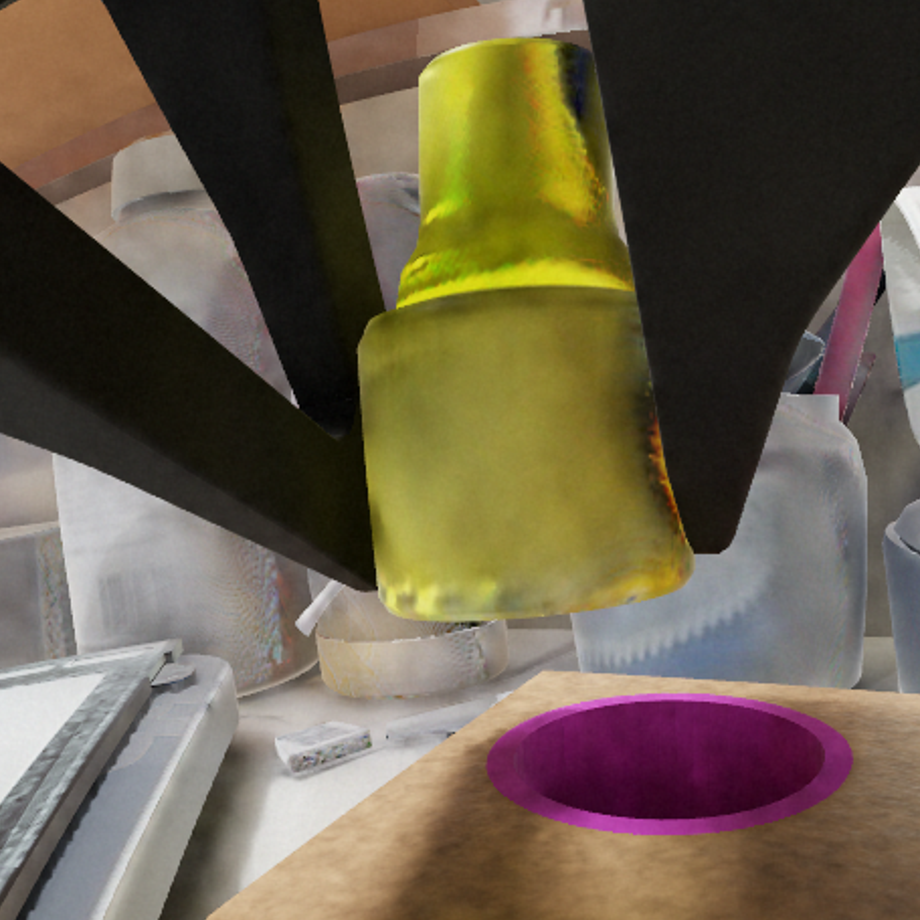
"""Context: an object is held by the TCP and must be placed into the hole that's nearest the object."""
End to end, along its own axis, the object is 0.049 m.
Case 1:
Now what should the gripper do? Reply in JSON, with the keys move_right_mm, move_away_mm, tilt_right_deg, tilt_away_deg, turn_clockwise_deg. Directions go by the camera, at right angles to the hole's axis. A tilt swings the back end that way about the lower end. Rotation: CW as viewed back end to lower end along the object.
{"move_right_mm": 11.3, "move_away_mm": -1.3, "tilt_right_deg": 1, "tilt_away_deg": -1, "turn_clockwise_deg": 0}
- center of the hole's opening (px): (667, 749)
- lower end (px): (536, 589)
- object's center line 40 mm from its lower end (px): (512, 150)
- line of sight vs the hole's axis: 69 degrees
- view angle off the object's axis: 81 degrees
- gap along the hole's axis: 15 mm
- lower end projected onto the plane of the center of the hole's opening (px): (547, 750)
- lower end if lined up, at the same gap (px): (664, 587)
